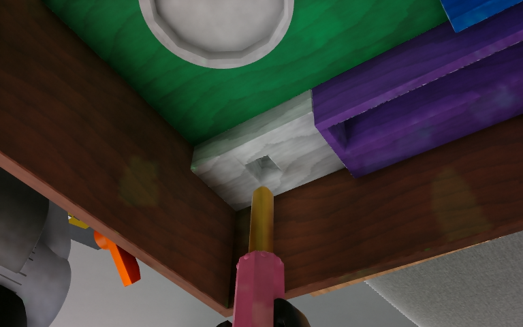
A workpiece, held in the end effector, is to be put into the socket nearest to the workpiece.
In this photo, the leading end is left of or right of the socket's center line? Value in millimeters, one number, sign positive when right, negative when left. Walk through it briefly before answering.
Leading end at [262, 189], socket at [263, 168]
Gap along the axis ≈ 8.9 mm
Pushed straight in, it lands at [263, 168]
Its miss has a component of 0.3 px left
Scale that way ≈ 3.22 px/mm
Offset = 0.3 / 3.22 = 0.1 mm
Answer: -0.1
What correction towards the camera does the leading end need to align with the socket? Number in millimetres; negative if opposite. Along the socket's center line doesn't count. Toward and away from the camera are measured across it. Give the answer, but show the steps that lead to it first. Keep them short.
Leading end at [262, 189], socket at [263, 168]
Gap along the axis ≈ 8.9 mm
Pushed straight in, it lands at [263, 168]
Its miss has a component of 0.7 px towards the camera
Scale that way ≈ 2.22 px/mm
Offset = 0.7 / 2.22 = 0.3 mm
Answer: -0.3
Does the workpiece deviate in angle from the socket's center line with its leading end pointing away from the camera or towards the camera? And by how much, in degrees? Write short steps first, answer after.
Leading end at [262, 189]
30 mm back along its center line: [260, 268]
If it were straight, that would be at [259, 279]
The difference has a component of 9.8 px towards the camera
At about 2.12 px/mm, that's 9.8 / 2.12 = 4.6 mm
Its tail end leans asin(4.6 / 30) = 9° that way, so its leading end points away from the camera
Answer: 9 degrees away
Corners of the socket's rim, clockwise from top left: [245, 165], [267, 155], [282, 171], [260, 181]
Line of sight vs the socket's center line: 46 degrees
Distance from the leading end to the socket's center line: 0.3 mm
